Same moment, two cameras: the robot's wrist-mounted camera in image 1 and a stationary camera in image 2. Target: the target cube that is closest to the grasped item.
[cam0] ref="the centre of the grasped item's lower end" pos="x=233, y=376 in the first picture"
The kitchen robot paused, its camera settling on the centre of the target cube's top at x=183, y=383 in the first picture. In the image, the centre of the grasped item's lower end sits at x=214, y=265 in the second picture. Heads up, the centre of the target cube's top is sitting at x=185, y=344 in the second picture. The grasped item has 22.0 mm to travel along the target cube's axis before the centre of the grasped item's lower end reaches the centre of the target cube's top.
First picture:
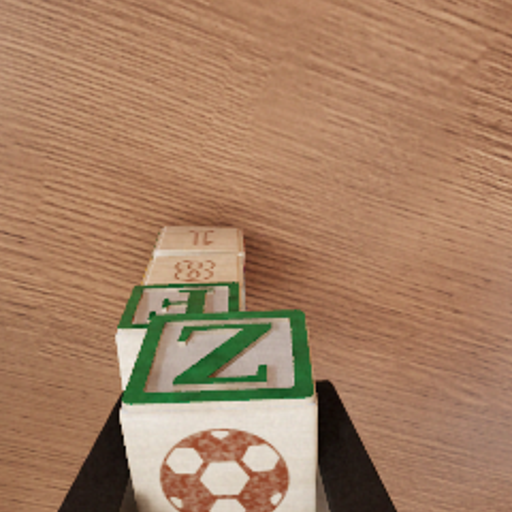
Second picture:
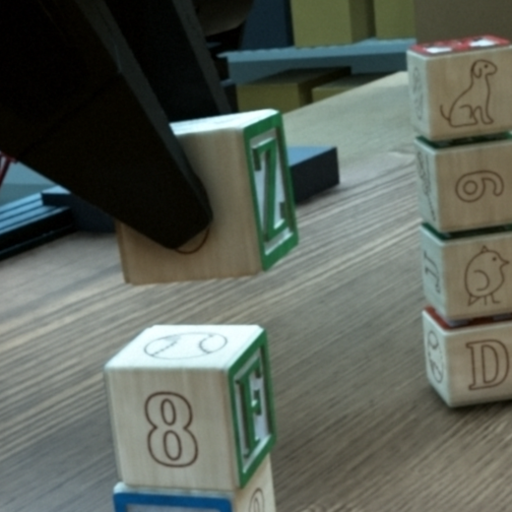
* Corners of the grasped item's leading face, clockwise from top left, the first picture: x=150, y=313, x=306, y=308, x=307, y=432, x=168, y=437
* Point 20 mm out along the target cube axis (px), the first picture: x=177, y=431
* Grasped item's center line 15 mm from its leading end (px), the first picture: x=229, y=422
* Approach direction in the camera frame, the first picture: [-0.08, -0.41, 0.91]
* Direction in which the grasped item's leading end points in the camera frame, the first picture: [-0.02, -0.47, 0.88]
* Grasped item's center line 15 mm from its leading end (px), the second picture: x=204, y=195
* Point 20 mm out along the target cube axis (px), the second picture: x=174, y=260
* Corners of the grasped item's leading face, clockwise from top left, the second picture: x=124, y=287, x=172, y=256, x=300, y=244, x=263, y=276
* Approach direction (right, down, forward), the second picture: [0.14, 0.95, 0.29]
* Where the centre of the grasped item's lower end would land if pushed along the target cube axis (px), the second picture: x=226, y=363
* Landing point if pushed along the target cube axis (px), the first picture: x=232, y=329
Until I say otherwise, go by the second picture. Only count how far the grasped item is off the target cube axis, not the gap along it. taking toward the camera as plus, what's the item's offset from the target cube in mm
+16.6 mm
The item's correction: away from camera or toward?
Away from the camera.
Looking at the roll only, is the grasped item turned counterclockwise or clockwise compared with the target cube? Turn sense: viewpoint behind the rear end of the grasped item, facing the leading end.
Counterclockwise
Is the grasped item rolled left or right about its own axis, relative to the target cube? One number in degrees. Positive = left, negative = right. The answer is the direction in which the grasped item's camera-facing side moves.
-1.5
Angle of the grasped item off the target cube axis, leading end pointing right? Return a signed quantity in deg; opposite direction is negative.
+1.7
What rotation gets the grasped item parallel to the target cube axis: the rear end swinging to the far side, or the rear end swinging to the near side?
Near side
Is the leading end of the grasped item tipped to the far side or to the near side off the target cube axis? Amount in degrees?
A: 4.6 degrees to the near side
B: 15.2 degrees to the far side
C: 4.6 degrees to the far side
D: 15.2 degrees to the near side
A
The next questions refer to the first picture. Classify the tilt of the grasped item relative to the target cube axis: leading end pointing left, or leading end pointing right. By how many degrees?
3.3 degrees right
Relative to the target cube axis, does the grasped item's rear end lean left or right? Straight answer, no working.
Left
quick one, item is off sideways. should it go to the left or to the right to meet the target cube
to the left
